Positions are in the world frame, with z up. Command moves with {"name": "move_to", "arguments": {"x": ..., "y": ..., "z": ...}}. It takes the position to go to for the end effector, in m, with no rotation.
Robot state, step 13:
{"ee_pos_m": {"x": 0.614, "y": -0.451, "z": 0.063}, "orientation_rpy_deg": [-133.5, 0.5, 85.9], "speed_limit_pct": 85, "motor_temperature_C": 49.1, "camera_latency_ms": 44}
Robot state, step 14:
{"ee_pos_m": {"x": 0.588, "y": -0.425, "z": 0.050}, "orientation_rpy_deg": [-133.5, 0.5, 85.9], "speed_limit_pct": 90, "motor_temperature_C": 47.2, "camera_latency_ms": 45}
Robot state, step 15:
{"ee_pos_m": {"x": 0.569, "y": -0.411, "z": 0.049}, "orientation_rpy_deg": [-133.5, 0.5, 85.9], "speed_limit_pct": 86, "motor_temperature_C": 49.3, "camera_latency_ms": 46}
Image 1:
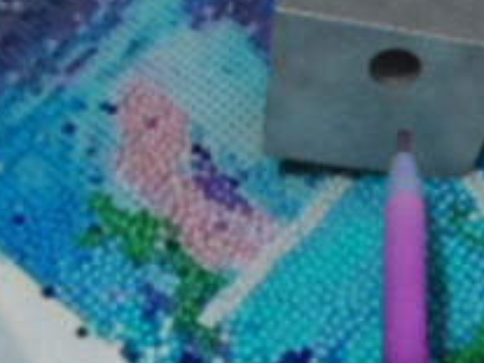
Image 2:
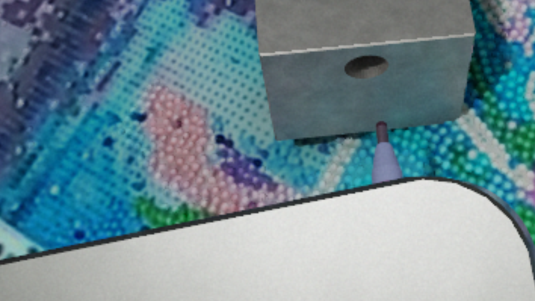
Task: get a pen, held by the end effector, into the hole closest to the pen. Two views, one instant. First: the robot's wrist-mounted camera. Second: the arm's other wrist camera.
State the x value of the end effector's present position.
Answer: 0.569

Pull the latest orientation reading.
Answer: [-133.5, 0.5, 85.9]

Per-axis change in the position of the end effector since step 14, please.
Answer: {"x": -0.019, "y": 0.014, "z": -0.001}
